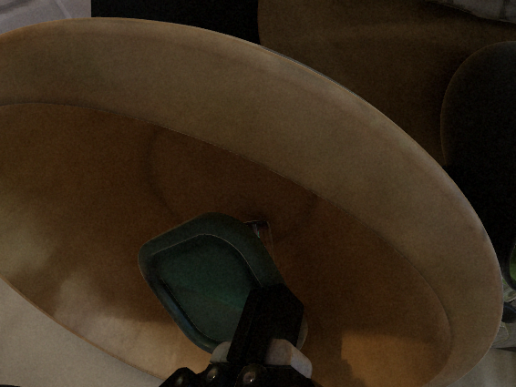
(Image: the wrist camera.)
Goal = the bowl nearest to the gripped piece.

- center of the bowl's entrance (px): (191, 265)
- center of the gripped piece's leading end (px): (217, 295)
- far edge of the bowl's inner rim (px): (176, 319)
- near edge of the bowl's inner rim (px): (244, 86)
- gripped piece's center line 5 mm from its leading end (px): (212, 301)
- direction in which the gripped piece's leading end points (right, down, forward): [0.50, -0.44, 0.75]
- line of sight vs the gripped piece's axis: 54°
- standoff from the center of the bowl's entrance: 21.5 mm
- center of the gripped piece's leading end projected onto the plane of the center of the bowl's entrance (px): (227, 265)
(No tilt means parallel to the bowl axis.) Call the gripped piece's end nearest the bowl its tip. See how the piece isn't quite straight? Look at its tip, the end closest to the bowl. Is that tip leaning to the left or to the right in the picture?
Right
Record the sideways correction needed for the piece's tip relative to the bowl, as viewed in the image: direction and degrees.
Left, 18°
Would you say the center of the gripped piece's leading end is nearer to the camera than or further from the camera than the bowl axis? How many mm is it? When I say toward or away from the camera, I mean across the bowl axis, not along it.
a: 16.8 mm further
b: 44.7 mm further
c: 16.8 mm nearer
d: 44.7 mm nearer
c
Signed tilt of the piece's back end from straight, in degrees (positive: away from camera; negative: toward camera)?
-12°
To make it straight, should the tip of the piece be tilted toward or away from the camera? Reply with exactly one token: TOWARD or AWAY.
TOWARD
